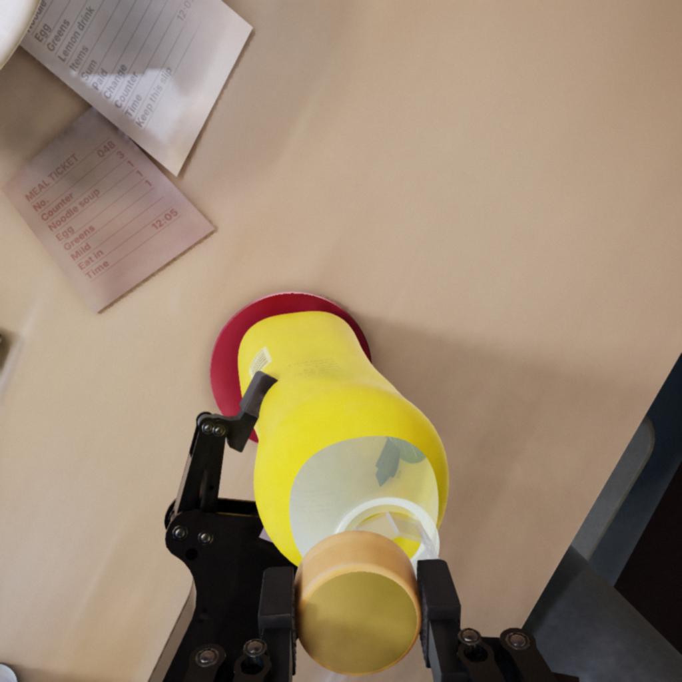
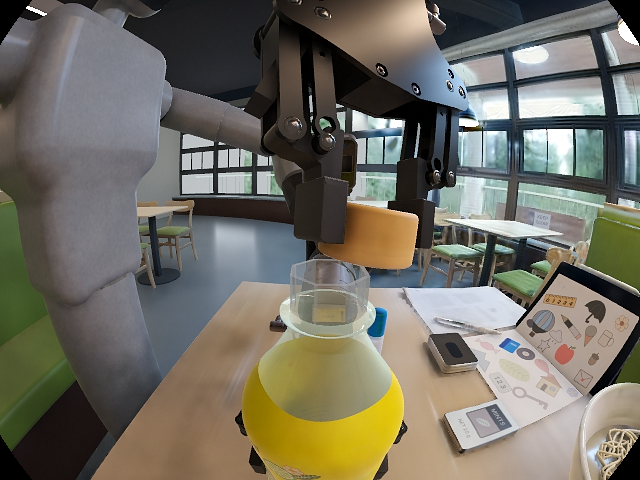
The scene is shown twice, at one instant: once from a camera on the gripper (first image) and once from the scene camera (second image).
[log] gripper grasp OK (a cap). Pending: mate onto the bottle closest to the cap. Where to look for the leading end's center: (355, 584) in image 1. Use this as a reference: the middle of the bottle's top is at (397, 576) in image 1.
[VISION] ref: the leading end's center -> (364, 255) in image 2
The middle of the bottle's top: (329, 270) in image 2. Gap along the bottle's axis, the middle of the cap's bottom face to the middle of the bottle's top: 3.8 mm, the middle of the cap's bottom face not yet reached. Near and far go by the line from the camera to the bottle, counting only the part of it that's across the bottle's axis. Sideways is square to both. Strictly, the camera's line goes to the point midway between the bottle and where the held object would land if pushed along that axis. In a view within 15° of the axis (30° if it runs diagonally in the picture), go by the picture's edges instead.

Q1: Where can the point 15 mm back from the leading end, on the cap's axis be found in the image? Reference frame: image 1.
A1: (358, 620)
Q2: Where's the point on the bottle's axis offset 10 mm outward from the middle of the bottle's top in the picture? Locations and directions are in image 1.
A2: (407, 596)
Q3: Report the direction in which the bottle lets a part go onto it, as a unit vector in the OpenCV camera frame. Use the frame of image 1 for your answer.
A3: [-0.18, -0.22, 0.96]
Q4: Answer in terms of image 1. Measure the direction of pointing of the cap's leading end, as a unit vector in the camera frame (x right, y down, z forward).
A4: [-0.04, -0.24, 0.97]
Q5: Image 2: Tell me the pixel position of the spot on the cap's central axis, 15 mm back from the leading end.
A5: (372, 211)
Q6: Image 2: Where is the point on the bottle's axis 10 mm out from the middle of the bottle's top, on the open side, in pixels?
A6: (330, 239)
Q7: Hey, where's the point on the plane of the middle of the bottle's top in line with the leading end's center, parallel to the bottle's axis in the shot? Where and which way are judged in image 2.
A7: (363, 266)
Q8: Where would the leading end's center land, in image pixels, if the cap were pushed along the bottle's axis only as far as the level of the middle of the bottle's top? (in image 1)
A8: (352, 576)
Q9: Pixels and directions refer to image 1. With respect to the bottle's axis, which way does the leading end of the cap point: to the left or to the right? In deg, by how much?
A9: right, 8 degrees
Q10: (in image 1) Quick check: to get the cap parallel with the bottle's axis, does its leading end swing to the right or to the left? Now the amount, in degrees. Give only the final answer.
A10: left, 8 degrees
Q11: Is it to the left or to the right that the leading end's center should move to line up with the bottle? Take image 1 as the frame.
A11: right
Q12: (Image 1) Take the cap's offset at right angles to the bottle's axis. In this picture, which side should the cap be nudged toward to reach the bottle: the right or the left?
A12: It should be nudged toward the right.
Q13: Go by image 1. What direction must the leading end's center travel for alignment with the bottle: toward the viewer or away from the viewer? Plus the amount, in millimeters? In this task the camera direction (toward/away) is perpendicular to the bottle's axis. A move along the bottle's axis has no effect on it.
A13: away, 6 mm
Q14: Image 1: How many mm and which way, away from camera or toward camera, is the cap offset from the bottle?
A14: 6 mm toward the camera.
